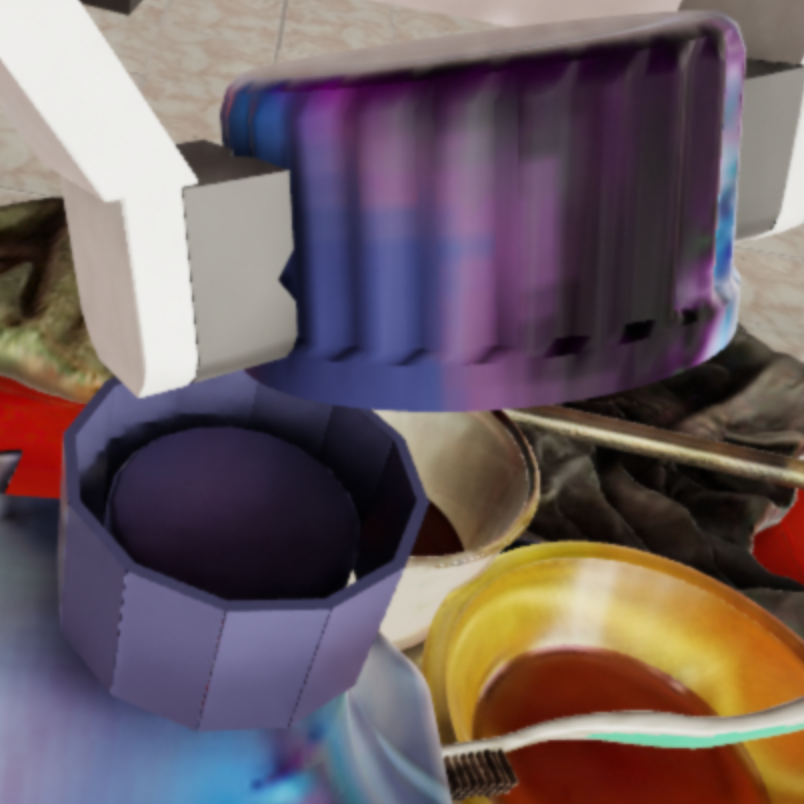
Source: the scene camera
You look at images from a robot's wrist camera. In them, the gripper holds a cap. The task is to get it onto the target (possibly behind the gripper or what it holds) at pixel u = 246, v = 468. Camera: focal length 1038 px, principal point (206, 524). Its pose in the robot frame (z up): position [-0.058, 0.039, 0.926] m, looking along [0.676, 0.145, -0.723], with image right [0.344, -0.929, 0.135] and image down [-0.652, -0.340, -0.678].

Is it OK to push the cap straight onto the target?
Not yet. Tilt the cap's top 20 degrees right and 16 degrees to the near side, pivoting on its leading end. Move the cap 19 mm left and 7 mm to the near side. Then guide it straight on.
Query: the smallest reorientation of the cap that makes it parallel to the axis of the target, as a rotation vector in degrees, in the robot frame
[21, -14, 0]
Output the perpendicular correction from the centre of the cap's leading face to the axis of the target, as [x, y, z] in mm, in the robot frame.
[-8.1, 18.2, 0.0]
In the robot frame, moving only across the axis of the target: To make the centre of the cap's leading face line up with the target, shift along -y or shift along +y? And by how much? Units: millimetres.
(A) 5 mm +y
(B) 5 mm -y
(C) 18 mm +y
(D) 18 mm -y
C
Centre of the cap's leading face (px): (471, 325)
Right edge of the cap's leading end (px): (731, 310)
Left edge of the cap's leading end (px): (241, 339)
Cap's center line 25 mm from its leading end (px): (466, 61)
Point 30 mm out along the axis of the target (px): (298, 239)
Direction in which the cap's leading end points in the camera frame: [0.13, 0.89, 0.44]
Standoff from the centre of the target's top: 22 mm
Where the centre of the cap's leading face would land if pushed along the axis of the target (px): (412, 476)
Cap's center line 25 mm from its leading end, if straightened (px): (565, 86)
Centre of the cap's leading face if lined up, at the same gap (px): (282, 311)
